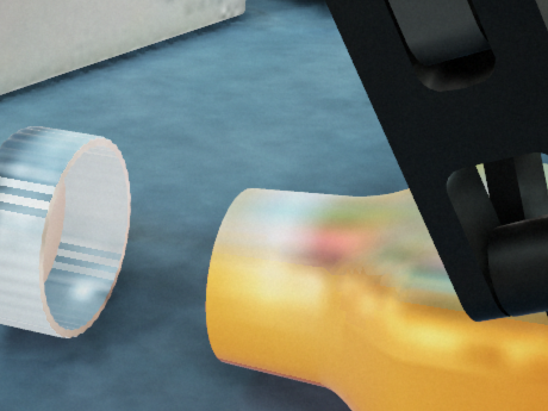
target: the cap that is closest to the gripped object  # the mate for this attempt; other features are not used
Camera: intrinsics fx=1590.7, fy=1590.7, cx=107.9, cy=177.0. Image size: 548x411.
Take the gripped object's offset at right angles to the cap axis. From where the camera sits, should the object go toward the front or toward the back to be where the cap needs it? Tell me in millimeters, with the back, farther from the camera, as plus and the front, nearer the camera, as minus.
+3 mm

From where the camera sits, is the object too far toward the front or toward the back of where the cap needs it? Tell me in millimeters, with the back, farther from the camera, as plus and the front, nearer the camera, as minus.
-3 mm

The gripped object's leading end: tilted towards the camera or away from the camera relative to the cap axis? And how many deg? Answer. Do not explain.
Away, 1.5 degrees

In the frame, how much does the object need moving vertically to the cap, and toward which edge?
2 mm, toward the top edge

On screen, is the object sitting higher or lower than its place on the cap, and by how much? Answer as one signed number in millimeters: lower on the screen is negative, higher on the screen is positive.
-2 mm

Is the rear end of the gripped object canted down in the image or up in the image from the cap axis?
Up

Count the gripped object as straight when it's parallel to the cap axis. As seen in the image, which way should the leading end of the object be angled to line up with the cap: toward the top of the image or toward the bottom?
top
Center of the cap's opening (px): (87, 237)
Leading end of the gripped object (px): (240, 275)
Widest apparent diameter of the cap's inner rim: 188 px
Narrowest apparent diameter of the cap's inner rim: 78 px
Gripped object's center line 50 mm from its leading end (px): (508, 318)
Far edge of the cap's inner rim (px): (124, 245)
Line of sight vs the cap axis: 65.3 degrees
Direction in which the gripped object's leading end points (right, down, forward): [-0.89, -0.12, 0.43]
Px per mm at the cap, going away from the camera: 2.1
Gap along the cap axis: 34 mm
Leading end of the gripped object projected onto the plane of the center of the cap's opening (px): (79, 244)
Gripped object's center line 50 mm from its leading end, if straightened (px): (508, 327)
